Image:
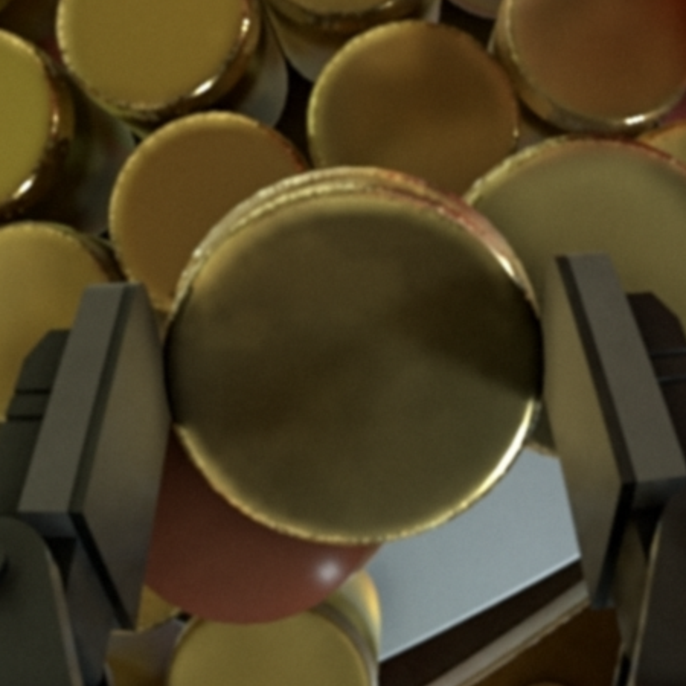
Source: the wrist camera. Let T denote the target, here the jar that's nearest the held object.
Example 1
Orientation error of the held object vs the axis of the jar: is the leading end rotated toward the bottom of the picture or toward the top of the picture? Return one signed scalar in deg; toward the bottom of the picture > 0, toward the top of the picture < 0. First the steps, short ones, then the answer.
Leading end at [354, 353]
10 mm back along its center line: [353, 378]
If it were straight, that would be at [350, 354]
The difference has a component of 23.6 px toward the bottom of the picture
At about 7.89 px/mm, that's 23.6 / 7.89 = 3.0 mm
Its tail end leans asin(3.0 / 10) = 17° that way, so its leading end points toward the top of the picture
Answer: -17
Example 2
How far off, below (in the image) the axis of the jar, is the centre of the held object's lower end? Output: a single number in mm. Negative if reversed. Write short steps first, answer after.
Leading end at [354, 353], jar at [236, 489]
Gap along the axis ≈ 10.9 mm
Pushed straight on, it lands at [357, 351]
Its miss has a component of 138.9 px toward the top of the picture
Scale that way ≈ 6.65 px/mm
Offset = 138.9 / 6.65 = 20.9 mm
Answer: -20.9
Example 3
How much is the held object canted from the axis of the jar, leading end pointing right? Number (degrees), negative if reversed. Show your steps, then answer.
Leading end at [354, 353]
10 mm back along its center line: [353, 378]
If it were straight, that would be at [350, 354]
The difference has a component of 3.1 px right
At about 7.91 px/mm, that's 3.1 / 7.91 = 0.4 mm
Its tail end leans asin(0.4 / 10) = 2° that way, so its leading end points left
Answer: -2
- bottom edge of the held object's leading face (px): [354, 518]
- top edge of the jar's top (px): [236, 345]
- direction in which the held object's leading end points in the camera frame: [0.05, -0.20, 0.98]
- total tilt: 18 degrees
